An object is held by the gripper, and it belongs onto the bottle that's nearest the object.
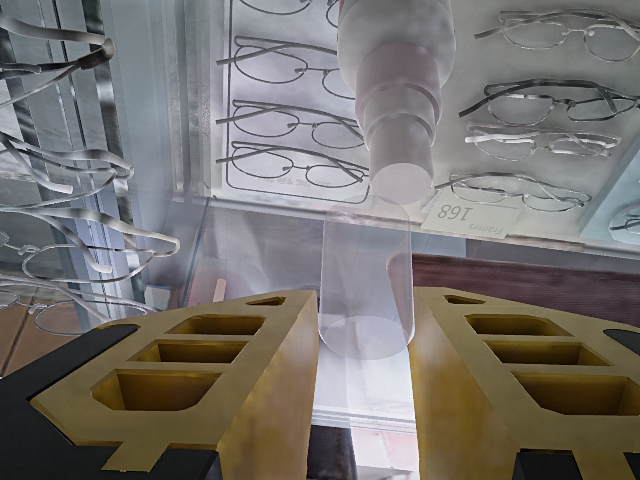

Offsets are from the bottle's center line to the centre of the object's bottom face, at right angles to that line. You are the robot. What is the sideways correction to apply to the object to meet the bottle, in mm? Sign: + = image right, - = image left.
+6.8 mm
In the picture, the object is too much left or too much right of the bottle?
Too much left
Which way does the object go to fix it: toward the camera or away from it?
Toward the camera, 2.3 mm.
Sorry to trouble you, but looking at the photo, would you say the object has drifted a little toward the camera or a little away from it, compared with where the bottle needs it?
away
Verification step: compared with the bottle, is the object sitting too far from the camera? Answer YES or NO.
YES
